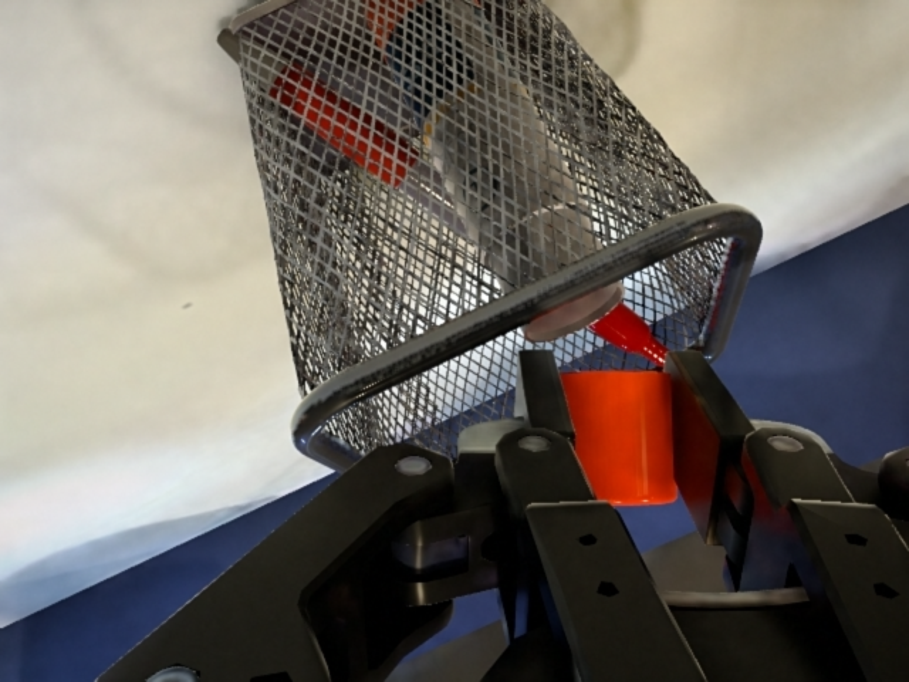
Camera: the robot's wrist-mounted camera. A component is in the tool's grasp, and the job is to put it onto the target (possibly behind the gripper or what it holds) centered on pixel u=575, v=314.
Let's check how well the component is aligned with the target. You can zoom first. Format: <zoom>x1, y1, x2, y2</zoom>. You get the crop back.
<zoom>470, 230, 810, 570</zoom>
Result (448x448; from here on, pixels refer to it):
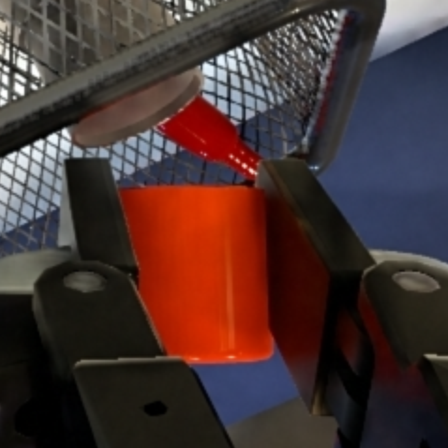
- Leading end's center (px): (178, 192)
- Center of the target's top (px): (138, 111)
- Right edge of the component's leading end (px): (268, 190)
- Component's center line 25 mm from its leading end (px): (183, 355)
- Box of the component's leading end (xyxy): [91, 185, 268, 199]
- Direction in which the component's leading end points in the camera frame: [0.00, -0.99, 0.13]
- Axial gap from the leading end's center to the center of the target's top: 15.2 mm
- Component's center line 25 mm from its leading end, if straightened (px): (254, 339)
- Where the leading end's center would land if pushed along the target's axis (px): (137, 111)

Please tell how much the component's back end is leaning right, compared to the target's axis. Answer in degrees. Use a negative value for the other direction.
-25

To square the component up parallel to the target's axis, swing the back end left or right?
Right

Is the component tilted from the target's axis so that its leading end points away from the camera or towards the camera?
Towards

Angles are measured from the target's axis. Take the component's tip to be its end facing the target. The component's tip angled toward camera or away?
toward

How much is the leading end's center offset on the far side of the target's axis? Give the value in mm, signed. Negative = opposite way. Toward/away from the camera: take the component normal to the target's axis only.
-0.3
